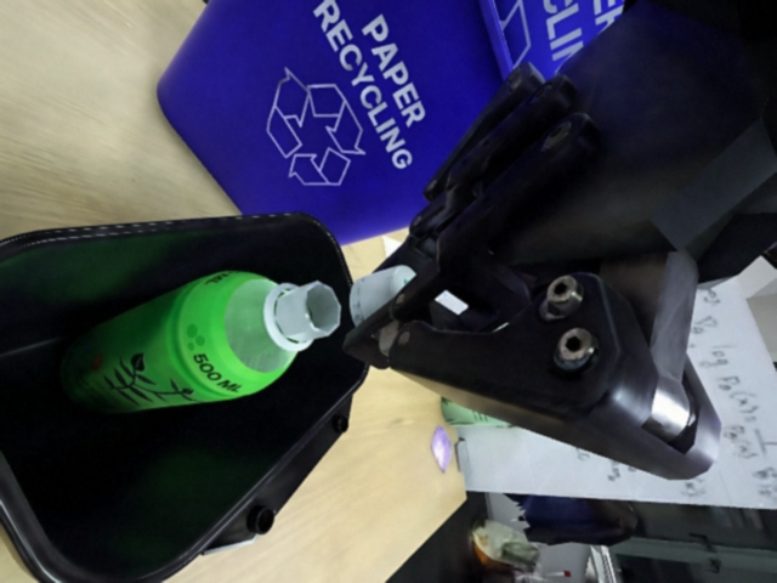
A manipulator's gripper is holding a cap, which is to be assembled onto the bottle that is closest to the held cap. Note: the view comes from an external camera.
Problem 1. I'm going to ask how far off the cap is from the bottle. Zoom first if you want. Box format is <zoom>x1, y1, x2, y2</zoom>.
<zoom>260, 260, 390, 390</zoom>
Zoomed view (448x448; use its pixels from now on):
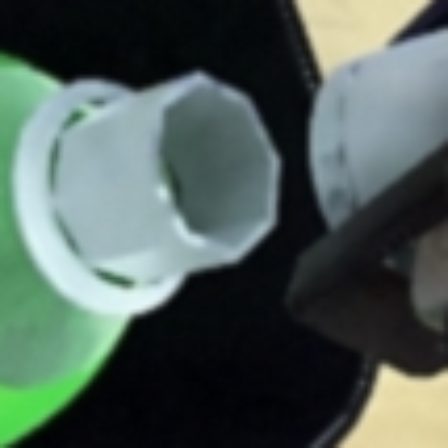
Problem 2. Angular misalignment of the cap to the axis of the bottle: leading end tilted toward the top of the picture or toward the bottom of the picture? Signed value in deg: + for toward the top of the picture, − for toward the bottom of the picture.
-1
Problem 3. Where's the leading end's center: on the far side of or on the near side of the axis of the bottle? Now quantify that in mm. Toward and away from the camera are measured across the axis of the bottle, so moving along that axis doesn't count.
8.8 mm to the far side
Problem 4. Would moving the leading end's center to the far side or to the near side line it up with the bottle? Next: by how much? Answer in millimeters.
8.8 mm to the near side
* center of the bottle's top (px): (218, 165)
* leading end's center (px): (384, 173)
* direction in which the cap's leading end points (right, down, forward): [-0.83, 0.24, 0.51]
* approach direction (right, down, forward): [-0.84, 0.24, 0.49]
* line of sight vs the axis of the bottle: 49°
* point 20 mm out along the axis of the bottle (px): (343, 129)
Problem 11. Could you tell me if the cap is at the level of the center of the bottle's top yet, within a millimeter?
no
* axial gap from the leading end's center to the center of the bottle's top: 18.1 mm
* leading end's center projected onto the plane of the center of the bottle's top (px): (273, 202)
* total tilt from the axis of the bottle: 1°
